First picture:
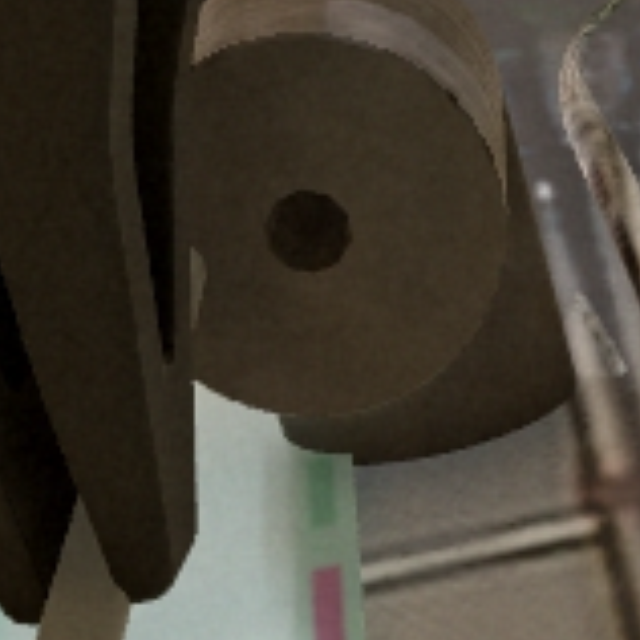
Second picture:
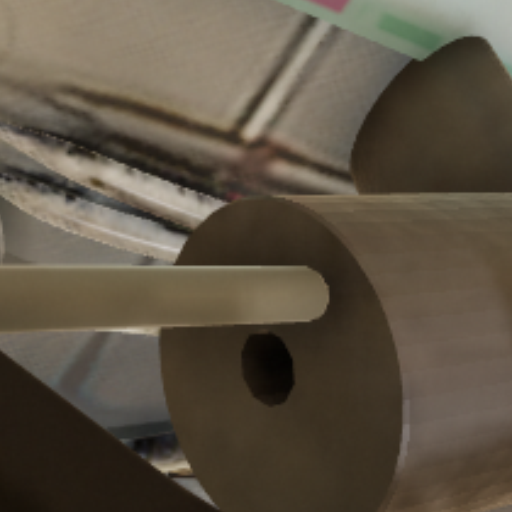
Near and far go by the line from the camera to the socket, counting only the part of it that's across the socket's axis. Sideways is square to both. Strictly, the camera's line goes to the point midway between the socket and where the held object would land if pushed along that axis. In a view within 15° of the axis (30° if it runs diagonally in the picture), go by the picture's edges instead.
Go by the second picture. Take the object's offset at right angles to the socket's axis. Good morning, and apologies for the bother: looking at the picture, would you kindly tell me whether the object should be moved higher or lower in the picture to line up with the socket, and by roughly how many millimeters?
Lower, by 6.8 mm

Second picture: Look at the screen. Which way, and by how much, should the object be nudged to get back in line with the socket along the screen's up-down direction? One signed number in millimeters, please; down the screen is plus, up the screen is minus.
+6.8 mm

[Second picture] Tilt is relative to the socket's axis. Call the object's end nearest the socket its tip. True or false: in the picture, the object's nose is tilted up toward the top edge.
False

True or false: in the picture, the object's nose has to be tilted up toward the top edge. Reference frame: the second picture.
True

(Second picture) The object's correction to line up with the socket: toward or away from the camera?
Away

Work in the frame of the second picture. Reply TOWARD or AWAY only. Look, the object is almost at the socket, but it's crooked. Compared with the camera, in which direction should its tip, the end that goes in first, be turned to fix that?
AWAY

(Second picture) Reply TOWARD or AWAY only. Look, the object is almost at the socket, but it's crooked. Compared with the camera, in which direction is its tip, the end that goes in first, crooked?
TOWARD
